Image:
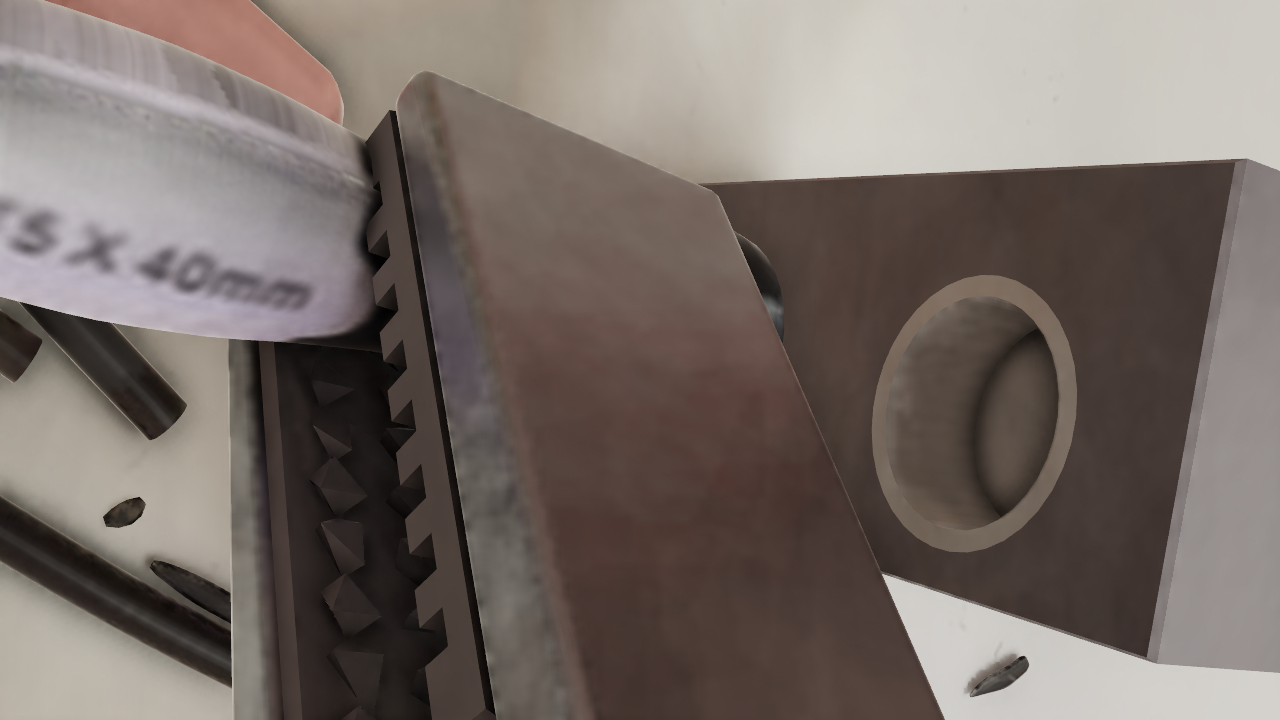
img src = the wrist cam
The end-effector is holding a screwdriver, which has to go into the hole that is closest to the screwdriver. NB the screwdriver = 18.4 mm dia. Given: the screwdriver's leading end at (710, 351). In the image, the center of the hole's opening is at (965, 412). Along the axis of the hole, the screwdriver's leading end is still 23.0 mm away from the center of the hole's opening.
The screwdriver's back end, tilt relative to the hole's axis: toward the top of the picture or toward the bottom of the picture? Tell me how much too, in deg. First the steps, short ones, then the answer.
Leading end at (710, 351)
30 mm back along its center line: (362, 252)
If it were straight, that would be at (331, 275)
The difference has a component of 28.4 px toward the top of the picture
At about 15.74 px/mm, that's 28.4 / 15.74 = 1.8 mm
Its back end leans asin(1.8 / 30) = 3° that way, so its leading end points toward the bottom of the picture
Final answer: up, 3 deg

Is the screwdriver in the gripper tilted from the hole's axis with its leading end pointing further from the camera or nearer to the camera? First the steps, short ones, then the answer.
Leading end at (710, 351)
30 mm back along its center line: (362, 252)
If it were straight, that would be at (331, 275)
The difference has a component of 20.6 px nearer to the camera
At about 5.13 px/mm, that's 20.6 / 5.13 = 4.0 mm
Its back end leans asin(4.0 / 30) = 8° that way, so its leading end points further from the camera
Final answer: further

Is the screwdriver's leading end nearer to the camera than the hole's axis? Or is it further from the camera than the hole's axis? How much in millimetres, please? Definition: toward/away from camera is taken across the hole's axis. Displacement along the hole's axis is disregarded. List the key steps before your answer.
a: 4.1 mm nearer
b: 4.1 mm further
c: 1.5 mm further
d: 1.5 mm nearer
Leading end at (710, 351), hole at (965, 412)
Gap along the axis ≈ 23.0 mm
Pushed straight in, it lands at (933, 396)
Its miss has a component of 35.0 px further from the camera
Scale that way ≈ 8.5 px/mm
Offset = 35.0 / 8.5 = 4.1 mm
Final answer: b

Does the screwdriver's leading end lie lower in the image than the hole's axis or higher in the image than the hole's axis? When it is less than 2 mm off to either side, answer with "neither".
neither

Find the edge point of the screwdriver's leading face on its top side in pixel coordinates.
(738, 236)

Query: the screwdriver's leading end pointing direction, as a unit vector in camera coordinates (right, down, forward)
[0.75, 0.20, 0.62]

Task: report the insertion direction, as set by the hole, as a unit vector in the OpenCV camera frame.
[0.84, 0.16, 0.51]
